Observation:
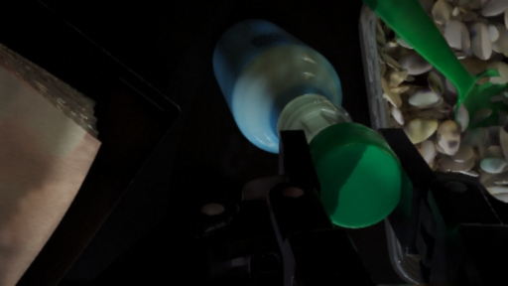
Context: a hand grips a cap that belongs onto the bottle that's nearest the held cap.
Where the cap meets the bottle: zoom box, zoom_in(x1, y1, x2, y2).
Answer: zoom_in(280, 80, 430, 230)
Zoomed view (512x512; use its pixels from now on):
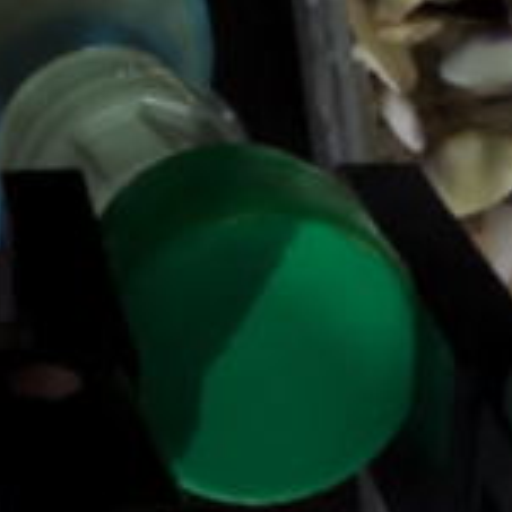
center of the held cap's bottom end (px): (223, 282)
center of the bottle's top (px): (182, 251)
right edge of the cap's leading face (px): (368, 280)
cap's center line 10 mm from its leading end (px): (246, 323)
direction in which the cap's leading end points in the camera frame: [-0.03, -0.29, 0.96]
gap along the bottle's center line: 0.013 m
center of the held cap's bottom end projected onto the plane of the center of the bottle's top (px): (180, 233)

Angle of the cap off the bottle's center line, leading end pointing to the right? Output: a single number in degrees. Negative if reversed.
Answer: 7.5

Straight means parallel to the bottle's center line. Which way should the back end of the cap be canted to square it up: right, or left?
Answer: It should be canted right.

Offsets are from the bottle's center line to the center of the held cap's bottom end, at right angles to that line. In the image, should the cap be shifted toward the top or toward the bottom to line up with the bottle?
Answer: Toward the bottom
